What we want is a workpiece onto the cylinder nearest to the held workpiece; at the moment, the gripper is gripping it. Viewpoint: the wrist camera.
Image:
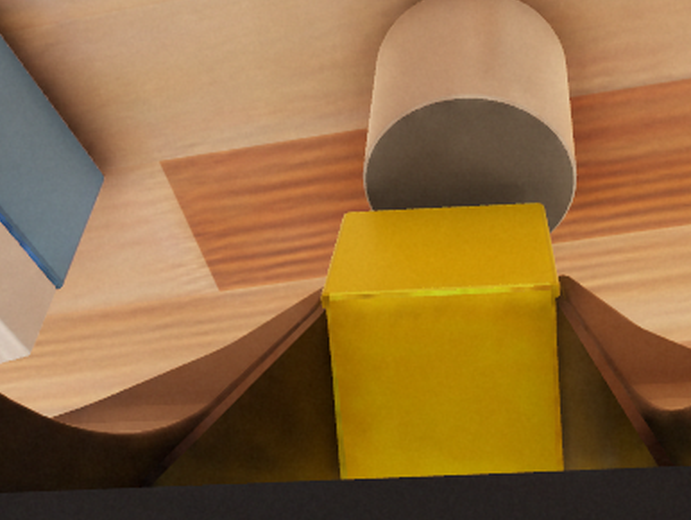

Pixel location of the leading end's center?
(449, 301)

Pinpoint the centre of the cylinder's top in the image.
(469, 185)

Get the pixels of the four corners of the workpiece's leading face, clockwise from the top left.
(342, 211), (544, 201), (549, 386), (360, 394)

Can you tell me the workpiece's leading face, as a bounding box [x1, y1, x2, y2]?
[342, 201, 549, 394]

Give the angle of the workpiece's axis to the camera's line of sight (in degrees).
24°

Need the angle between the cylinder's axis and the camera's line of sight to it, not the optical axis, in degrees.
38°

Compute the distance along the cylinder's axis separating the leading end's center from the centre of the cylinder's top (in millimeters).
7.9 mm

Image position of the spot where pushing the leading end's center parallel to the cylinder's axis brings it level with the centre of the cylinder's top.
(450, 264)

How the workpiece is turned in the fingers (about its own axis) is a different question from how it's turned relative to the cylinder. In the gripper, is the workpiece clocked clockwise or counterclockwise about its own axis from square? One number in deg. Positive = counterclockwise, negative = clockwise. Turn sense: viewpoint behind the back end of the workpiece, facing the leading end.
0

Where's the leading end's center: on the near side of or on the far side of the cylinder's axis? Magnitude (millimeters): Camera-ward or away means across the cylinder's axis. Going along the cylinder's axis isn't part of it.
far side, 15.2 mm

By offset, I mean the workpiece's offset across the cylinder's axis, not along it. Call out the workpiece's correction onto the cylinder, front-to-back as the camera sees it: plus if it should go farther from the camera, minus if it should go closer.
-15.2 mm

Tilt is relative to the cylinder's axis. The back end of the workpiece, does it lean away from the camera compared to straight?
No

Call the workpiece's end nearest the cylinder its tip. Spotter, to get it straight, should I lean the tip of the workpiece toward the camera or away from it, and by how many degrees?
Toward the camera, 20°

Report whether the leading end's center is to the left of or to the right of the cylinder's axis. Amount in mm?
left, 2.5 mm
